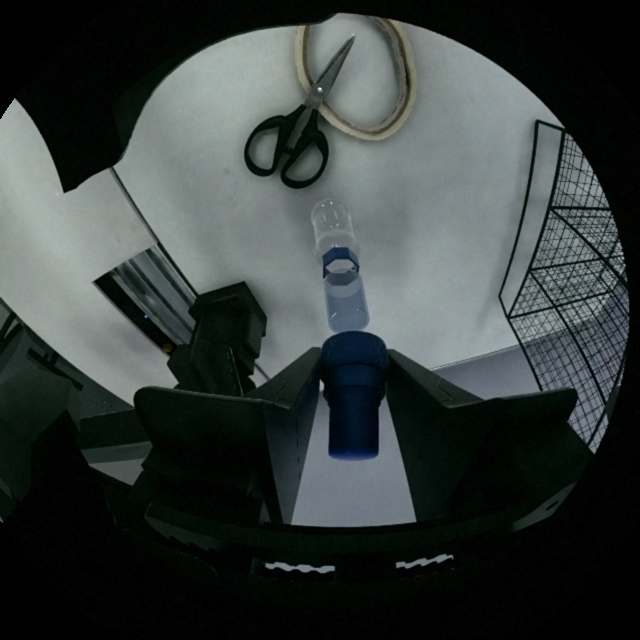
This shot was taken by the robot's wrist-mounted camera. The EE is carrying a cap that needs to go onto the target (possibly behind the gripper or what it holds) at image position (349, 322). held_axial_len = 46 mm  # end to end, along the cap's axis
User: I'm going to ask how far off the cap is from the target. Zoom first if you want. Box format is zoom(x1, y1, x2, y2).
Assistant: zoom(210, 210, 470, 470)
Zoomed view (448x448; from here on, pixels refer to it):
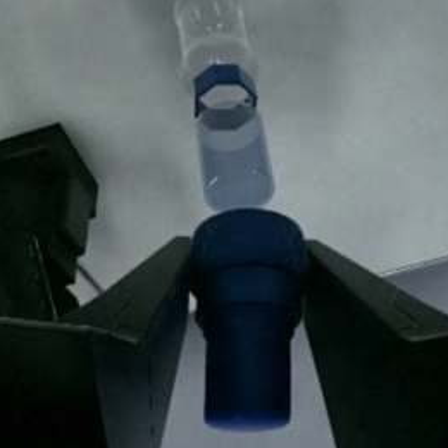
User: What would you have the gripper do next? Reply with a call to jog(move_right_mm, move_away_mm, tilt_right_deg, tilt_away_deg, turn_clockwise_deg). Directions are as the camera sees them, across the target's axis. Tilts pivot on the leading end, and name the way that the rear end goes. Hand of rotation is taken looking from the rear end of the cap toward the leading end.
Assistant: jog(-0.3, 4.4, 6, 1, 0)
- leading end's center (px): x=248, y=241
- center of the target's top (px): x=239, y=194
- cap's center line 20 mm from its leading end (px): x=248, y=315
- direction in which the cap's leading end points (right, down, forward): [0.07, -0.76, 0.65]
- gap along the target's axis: 1.9 cm
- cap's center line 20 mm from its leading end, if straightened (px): x=258, y=315
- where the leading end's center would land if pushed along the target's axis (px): x=239, y=183
